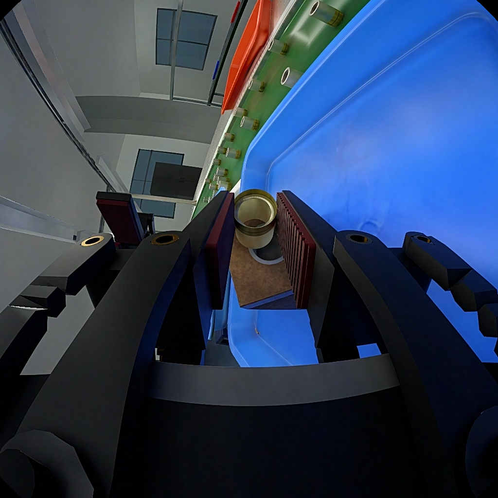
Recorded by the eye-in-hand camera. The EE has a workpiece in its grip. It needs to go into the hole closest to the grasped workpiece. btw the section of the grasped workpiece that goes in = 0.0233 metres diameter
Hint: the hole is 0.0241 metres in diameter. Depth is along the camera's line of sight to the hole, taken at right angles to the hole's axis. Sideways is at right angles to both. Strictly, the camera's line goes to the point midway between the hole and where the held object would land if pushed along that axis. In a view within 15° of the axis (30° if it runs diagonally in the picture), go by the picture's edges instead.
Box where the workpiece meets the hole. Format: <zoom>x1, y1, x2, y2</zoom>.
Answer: <zoom>200, 190, 310, 300</zoom>
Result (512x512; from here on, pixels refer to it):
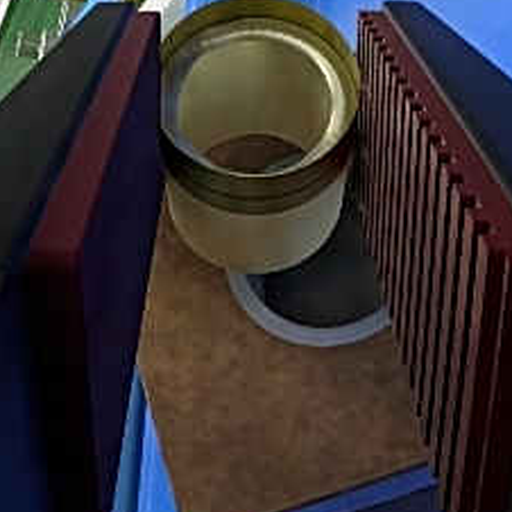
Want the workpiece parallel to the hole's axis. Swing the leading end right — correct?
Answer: yes
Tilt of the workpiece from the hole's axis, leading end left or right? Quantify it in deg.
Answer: left, 12°
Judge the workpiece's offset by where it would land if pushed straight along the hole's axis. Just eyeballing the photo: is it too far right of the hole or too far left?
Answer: It's too far left.
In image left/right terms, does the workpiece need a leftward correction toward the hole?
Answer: No
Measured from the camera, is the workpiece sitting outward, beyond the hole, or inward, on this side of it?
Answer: Outward
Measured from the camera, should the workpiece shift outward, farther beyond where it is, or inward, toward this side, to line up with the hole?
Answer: Inward
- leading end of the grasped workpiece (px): (255, 192)
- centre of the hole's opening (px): (327, 242)
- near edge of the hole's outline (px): (368, 316)
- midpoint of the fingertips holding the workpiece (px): (259, 102)
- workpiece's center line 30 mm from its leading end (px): (254, 80)
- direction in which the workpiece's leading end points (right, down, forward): [0.02, 0.34, 0.94]
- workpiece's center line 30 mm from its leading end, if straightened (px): (192, 88)
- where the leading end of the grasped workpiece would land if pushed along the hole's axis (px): (265, 210)
